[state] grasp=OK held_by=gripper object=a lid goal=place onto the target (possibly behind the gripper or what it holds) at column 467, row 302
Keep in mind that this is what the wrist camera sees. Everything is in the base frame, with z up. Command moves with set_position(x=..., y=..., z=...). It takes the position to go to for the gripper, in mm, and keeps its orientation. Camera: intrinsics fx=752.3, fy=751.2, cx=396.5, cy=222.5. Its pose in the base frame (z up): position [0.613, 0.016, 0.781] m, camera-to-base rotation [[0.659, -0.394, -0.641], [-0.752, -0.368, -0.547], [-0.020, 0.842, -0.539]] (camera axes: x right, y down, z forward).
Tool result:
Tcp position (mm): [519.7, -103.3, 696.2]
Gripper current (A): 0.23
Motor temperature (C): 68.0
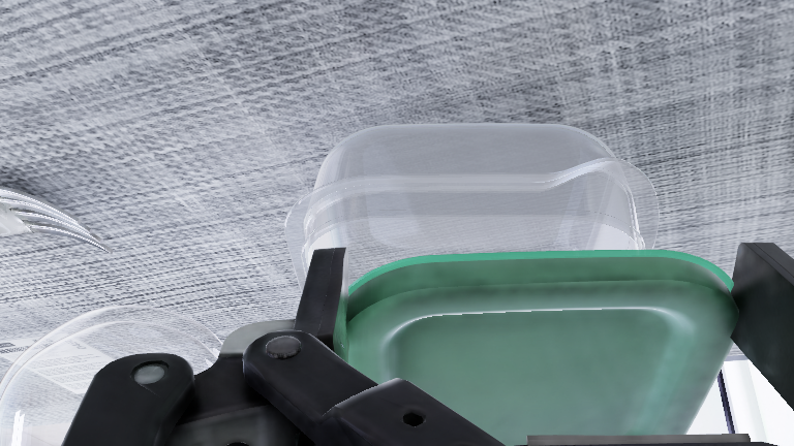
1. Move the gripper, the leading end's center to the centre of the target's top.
set_position(x=509.8, y=-95.0, z=675.9)
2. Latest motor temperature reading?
68.0 C
